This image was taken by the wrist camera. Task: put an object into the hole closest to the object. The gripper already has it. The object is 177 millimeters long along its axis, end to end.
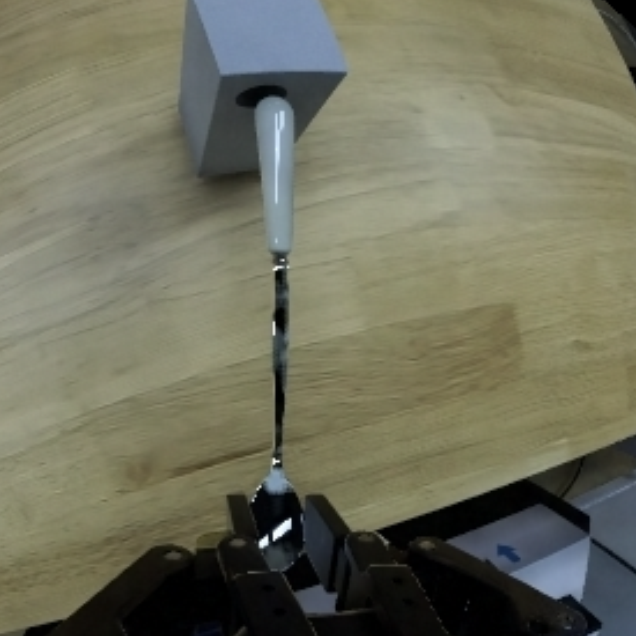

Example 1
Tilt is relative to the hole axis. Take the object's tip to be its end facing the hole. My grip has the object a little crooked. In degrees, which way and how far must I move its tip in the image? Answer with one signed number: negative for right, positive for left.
11°

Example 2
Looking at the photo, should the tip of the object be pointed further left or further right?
It should be pointed further left.

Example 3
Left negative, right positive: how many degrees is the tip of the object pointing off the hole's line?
11°

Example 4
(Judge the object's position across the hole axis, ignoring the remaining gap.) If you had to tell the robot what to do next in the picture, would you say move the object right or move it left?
I'd say move it left.

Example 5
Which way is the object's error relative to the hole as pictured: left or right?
Right
